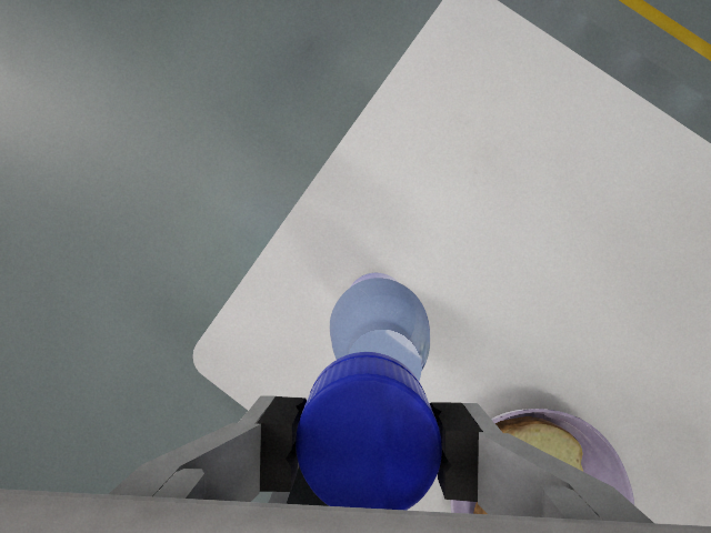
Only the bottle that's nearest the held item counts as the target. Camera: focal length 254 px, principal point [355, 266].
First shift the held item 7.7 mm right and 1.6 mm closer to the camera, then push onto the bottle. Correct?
Yes. It's already straight, so go ahead.
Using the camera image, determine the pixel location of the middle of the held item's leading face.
[367, 411]
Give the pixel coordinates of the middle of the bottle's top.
[384, 366]
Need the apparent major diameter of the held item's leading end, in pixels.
122 px
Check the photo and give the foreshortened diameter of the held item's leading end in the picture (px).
117 px
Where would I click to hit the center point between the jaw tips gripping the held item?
[366, 418]
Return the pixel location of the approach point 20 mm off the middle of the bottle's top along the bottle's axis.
[387, 387]
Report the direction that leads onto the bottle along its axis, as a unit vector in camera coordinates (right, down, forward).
[0.05, -0.01, 1.00]
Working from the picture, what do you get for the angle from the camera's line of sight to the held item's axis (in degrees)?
29°
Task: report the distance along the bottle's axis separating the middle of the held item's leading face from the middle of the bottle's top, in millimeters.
32.6 mm
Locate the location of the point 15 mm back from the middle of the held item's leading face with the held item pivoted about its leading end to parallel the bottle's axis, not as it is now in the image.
[366, 442]
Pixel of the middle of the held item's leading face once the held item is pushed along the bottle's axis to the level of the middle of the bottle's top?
[367, 370]
